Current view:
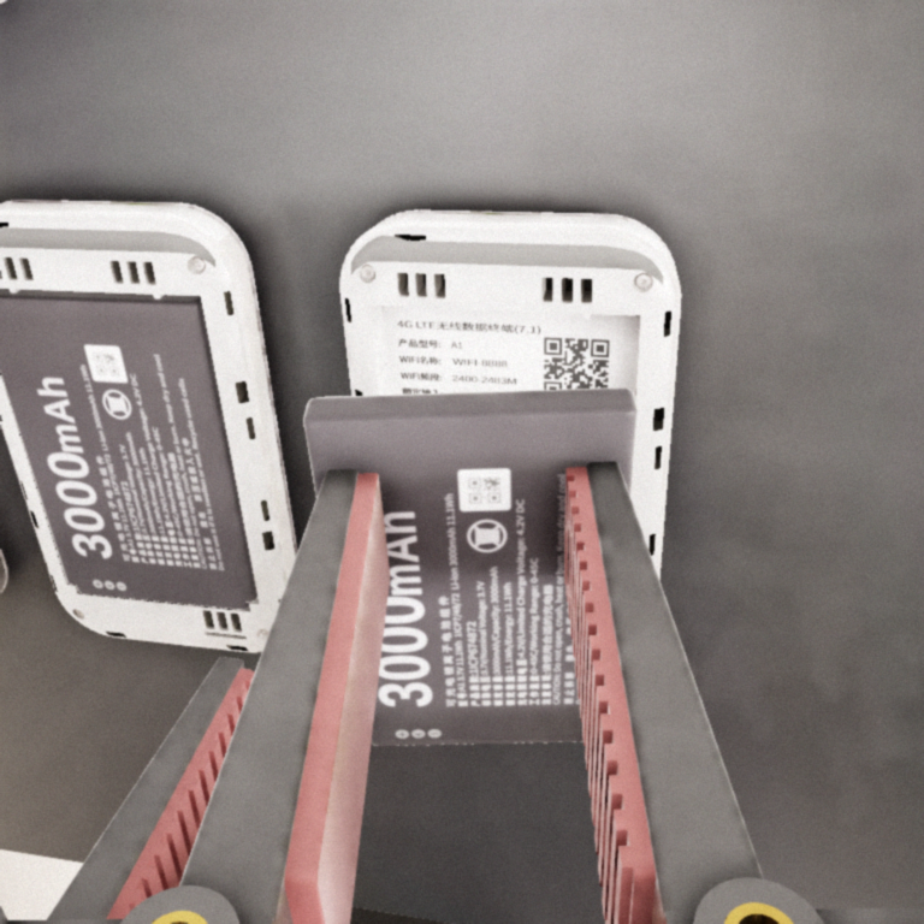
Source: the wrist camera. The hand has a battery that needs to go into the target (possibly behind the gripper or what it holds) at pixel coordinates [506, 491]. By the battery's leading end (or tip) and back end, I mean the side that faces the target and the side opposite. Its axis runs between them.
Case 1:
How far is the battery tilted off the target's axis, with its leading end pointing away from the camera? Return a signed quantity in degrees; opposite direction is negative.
-3
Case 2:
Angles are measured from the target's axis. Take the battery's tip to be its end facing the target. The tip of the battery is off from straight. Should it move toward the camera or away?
away
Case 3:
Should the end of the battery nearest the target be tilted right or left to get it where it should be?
right
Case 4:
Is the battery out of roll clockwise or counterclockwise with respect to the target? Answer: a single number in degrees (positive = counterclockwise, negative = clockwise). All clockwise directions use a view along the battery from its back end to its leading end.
-1
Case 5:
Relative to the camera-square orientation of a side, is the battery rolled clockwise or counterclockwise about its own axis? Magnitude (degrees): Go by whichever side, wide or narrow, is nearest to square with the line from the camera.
Counterclockwise, 1°
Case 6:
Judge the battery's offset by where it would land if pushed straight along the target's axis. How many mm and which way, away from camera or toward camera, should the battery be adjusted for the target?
2.8 mm away from the camera.
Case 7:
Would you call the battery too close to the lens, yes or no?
Yes
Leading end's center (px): x=477, y=575
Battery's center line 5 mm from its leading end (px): x=477, y=596
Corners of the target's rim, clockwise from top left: x=368, y=302, x=643, y=312, x=623, y=652, x=399, y=628
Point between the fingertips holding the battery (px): x=474, y=530
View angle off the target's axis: 34°
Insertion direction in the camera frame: [0.20, -0.51, 0.83]
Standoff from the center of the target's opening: 0.0315 m
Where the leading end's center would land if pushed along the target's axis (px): x=507, y=479
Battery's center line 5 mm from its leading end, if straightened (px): x=472, y=593
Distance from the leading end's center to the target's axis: 0.0028 m
